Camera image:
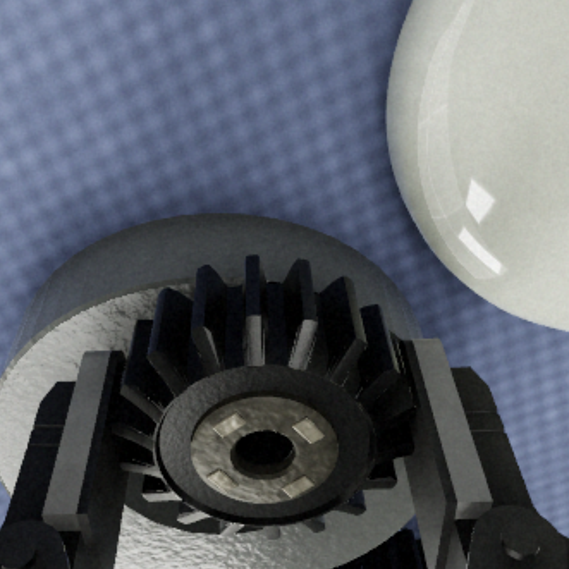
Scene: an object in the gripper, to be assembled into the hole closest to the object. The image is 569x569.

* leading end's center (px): (262, 368)
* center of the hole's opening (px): (218, 460)
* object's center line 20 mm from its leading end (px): (264, 444)
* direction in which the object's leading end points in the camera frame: [0.01, -0.51, 0.86]
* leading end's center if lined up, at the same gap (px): (218, 479)
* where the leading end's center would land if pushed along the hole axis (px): (261, 350)

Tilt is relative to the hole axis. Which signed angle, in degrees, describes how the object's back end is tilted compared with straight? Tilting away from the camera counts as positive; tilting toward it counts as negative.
-4°

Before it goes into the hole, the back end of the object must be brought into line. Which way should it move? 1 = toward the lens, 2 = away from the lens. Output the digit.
2

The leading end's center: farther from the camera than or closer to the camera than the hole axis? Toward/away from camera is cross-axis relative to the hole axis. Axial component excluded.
closer

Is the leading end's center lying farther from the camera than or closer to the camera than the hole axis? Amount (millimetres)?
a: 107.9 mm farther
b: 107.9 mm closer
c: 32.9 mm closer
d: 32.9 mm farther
c
